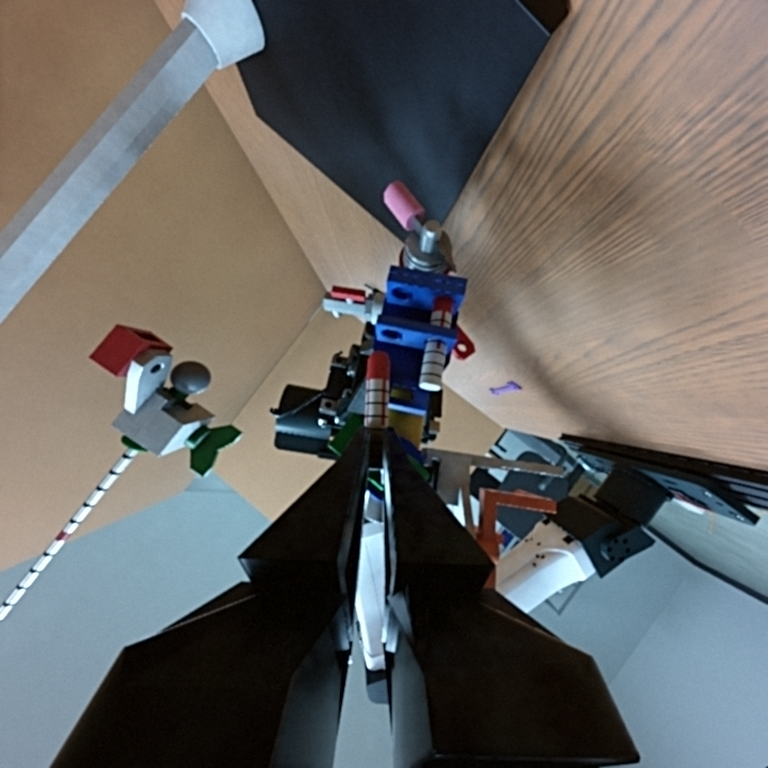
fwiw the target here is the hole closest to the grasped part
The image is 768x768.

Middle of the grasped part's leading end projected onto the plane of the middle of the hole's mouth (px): (385, 327)
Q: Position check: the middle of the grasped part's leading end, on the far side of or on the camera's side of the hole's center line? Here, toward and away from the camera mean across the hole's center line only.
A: Camera's side
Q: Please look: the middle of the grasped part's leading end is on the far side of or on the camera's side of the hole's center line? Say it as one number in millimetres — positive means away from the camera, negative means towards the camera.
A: -5.8
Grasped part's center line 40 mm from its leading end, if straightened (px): (357, 450)
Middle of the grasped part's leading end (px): (379, 353)
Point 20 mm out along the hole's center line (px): (383, 376)
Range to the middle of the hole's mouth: 11.9 cm
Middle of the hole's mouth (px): (392, 335)
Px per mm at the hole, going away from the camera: 0.9
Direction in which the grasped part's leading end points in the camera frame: [0.03, -0.98, 0.21]
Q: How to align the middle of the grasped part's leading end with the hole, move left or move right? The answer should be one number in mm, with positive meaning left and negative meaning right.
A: -3.8
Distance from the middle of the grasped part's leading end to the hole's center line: 7.0 mm
